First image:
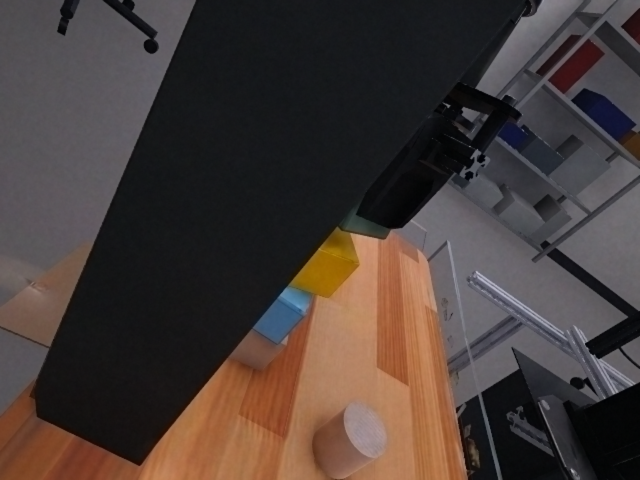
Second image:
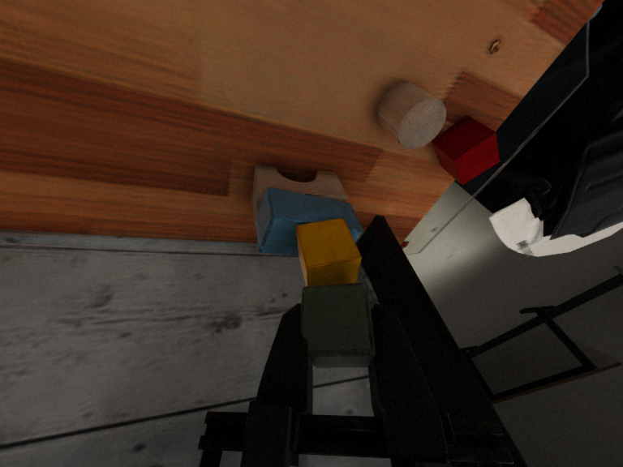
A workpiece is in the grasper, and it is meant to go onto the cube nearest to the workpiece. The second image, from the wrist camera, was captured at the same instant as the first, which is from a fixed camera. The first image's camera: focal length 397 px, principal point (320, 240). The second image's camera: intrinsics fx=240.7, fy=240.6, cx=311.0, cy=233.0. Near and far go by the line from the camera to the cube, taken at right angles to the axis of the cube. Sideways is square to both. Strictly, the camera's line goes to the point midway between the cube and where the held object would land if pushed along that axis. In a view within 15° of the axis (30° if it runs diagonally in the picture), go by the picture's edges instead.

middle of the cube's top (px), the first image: (334, 237)
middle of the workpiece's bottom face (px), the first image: (349, 222)
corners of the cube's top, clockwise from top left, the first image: (308, 210), (349, 228), (361, 265), (316, 247)
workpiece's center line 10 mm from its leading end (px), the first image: (358, 205)
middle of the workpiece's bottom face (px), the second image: (337, 296)
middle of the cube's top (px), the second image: (333, 278)
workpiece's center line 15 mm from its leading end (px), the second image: (339, 328)
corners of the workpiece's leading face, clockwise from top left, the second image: (301, 285), (367, 280), (369, 306), (315, 308)
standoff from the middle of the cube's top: 11.1 mm
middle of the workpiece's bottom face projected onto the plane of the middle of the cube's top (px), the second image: (331, 277)
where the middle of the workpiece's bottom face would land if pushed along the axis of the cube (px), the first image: (336, 236)
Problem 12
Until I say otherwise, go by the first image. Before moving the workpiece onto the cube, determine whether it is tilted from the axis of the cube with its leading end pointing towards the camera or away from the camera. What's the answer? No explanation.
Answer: towards
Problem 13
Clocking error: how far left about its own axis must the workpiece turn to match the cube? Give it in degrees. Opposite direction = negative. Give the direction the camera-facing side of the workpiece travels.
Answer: 11.9
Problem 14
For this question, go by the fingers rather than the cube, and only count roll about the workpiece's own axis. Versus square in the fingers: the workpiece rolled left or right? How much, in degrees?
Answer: 7.7° right
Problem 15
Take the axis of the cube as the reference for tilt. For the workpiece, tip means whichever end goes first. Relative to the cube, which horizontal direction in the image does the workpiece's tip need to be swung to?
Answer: Left
